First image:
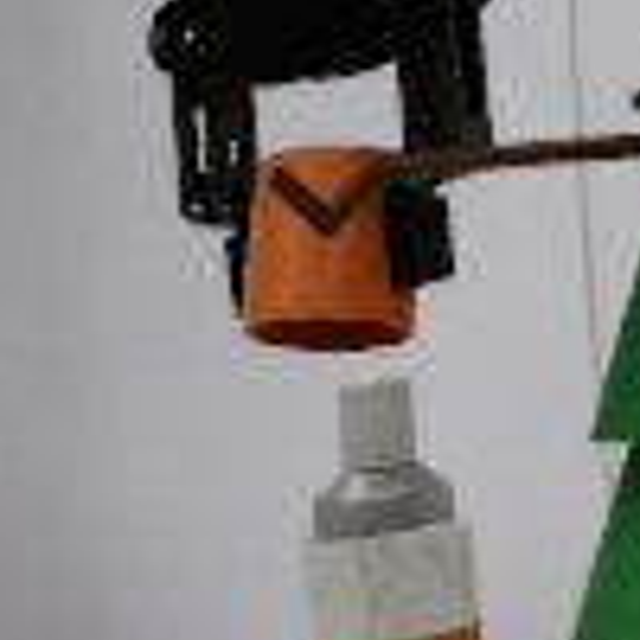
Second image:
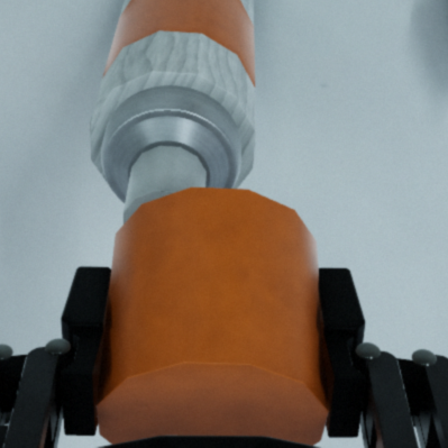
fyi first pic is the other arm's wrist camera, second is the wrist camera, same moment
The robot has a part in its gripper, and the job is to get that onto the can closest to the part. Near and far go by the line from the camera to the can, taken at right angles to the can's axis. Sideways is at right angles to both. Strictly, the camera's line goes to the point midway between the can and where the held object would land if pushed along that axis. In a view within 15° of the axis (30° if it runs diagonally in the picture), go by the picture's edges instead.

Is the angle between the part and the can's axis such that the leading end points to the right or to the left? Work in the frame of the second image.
left
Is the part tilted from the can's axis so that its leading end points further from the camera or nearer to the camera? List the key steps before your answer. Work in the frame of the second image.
Leading end at (215, 252)
30 mm back along its center line: (213, 376)
If it were straight, that would be at (211, 351)
The difference has a component of 28.6 px further from the camera
At about 3.87 px/mm, that's 28.6 / 3.87 = 7.4 mm
Its tail end leans asin(7.4 / 30) = 14° that way, so its leading end points nearer to the camera
Answer: nearer
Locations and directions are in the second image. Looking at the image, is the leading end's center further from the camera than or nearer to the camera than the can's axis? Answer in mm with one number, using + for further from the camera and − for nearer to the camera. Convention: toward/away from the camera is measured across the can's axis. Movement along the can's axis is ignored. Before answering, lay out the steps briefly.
The second image: leading end at (215, 252), can at (163, 224)
The first image: leading end at (327, 334), can at (374, 382)
Let g be the gap along the axis, d the offset away from the second image's camera, and s the offset to the right in the second image
s ≈ 11.9 mm
In the second image it looks 4.7 mm out along the axis: 0.59 g + 0.81 d - 0.04 s = 4.7
In the first image it looks 12.5 mm out along the axis: 1.0 g + 0.02 d + 0.02 s = 12.5
Solving: g = 12.3 mm, d = -2.6 mm
Answer: -2.6
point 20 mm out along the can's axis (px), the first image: (369, 296)
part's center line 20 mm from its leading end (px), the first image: (335, 251)
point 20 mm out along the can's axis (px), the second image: (156, 281)
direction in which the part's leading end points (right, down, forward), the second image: [0.00, -0.74, 0.68]
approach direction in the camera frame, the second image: [0.00, -0.55, 0.84]
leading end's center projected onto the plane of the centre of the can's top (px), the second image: (216, 219)
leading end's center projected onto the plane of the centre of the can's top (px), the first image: (330, 387)
